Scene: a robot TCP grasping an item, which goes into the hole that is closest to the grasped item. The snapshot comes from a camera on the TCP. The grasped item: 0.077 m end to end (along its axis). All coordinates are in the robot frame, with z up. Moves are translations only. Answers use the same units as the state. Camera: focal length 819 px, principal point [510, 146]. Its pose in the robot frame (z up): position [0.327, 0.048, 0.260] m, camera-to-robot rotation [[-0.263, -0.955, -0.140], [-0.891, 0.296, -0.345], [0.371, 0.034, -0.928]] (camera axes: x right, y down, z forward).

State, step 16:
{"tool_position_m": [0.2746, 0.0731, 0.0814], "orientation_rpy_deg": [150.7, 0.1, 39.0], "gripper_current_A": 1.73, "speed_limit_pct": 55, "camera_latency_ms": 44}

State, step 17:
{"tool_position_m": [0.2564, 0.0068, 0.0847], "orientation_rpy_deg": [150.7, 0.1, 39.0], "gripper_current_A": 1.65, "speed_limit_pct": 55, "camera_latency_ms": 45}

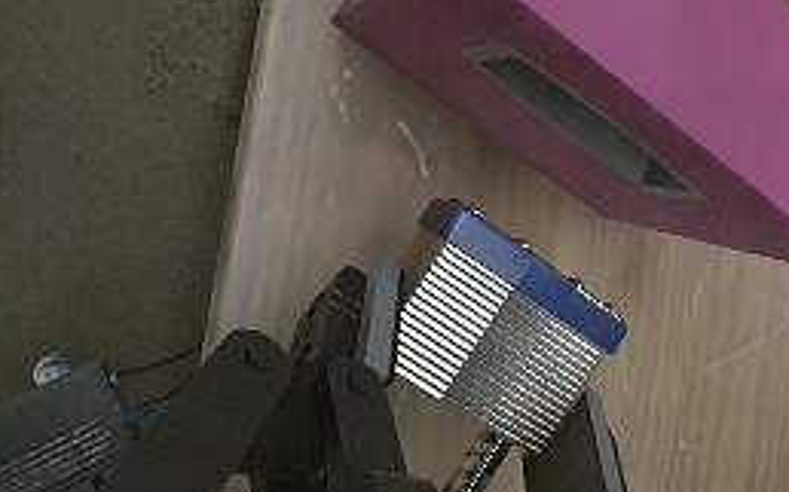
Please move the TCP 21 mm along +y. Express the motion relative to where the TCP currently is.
[0.0000, 0.0210, 0.0000]

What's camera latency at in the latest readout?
45 ms
